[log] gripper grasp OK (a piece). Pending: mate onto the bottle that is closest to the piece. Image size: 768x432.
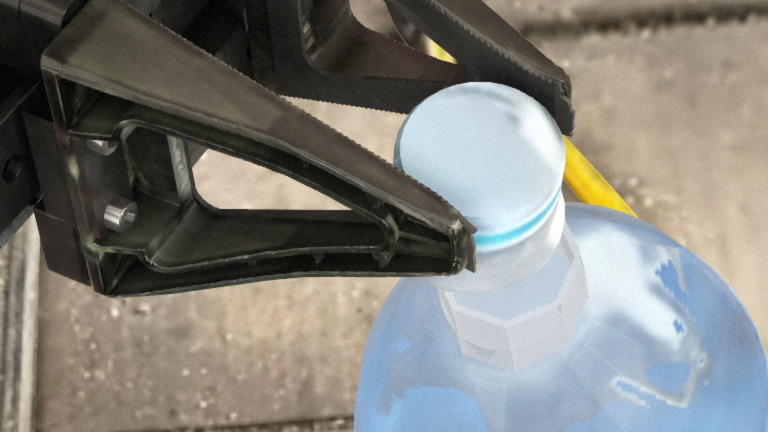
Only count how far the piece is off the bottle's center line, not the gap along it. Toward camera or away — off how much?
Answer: 4.1 mm away from the camera.
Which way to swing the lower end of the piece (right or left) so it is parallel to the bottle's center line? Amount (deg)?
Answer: right, 9°
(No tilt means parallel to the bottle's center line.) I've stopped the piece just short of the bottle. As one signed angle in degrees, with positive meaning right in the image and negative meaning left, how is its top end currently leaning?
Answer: 9°
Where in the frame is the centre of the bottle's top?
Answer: [505, 260]
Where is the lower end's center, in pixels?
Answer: [472, 214]
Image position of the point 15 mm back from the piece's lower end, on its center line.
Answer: [478, 173]
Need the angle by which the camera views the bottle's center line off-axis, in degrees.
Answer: 27°
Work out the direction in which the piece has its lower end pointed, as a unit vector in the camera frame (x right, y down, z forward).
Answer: [-0.04, 0.49, 0.87]
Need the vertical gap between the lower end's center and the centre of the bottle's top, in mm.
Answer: 12.7 mm
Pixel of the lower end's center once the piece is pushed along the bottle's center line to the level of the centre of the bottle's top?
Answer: [478, 245]
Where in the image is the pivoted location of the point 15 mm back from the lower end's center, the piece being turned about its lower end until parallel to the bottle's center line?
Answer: [464, 176]
